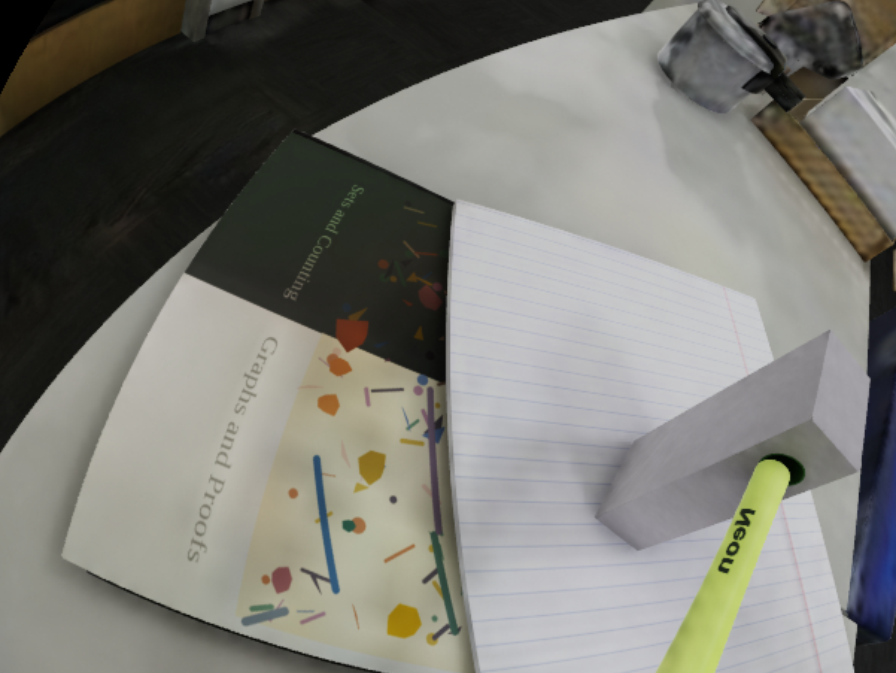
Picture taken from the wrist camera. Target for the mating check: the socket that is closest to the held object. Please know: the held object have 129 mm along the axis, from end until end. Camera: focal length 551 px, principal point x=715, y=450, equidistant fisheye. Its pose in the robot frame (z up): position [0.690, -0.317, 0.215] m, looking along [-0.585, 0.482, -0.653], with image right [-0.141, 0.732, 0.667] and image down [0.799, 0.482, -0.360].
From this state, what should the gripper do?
Tilt the held object's back end 6° right, pivoting on its leading end. Shift the held object 0.21 cm right and 0.20 cm to the far side. Then push it straight in.
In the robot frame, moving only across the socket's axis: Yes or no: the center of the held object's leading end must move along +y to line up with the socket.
yes
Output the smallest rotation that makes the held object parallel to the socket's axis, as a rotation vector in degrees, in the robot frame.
[-1, -3, 5]
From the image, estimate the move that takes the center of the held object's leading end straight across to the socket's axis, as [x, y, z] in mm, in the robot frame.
[0.5, 2.9, -0.2]
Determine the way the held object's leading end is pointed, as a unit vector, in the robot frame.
[-0.96, 0.26, 0.06]
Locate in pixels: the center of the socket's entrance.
x=781, y=470
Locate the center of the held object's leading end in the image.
x=774, y=469
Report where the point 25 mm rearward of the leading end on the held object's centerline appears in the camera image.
x=747, y=531
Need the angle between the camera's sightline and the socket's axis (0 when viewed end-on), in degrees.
48
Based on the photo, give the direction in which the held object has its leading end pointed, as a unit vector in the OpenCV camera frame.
[0.37, -0.66, 0.65]
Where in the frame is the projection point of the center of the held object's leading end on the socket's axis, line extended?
x=780, y=475
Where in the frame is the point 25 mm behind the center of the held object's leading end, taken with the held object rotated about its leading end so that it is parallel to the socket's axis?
x=756, y=535
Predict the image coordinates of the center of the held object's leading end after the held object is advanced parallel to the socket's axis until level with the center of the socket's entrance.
x=776, y=464
